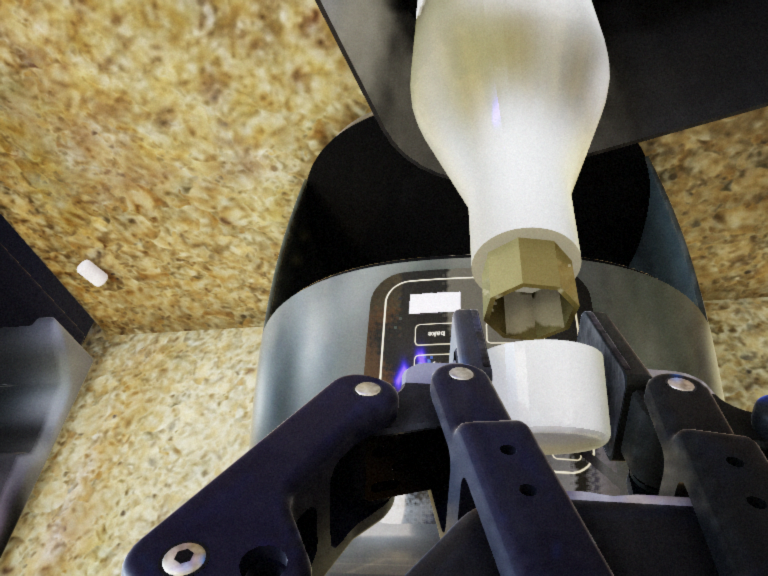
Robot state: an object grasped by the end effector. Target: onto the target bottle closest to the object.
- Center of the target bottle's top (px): [530, 313]
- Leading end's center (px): [537, 361]
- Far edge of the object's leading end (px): [539, 380]
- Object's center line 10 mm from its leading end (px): [540, 401]
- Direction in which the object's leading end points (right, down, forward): [0.04, -0.90, 0.43]
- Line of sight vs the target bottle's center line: 51°
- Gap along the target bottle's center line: 17.5 mm
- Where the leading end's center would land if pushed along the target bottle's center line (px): [531, 306]
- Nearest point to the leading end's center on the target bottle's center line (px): [536, 368]

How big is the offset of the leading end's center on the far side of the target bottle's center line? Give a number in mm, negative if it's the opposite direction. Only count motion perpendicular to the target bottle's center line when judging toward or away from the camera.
-2.7

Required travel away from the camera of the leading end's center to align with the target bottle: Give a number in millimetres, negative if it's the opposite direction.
2.7

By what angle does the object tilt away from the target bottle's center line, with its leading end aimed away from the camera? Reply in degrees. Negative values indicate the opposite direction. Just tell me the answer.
-15

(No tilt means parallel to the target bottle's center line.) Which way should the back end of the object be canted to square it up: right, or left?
It should be canted right.

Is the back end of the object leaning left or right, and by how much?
Left, 2°
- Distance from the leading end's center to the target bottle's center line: 2.7 mm
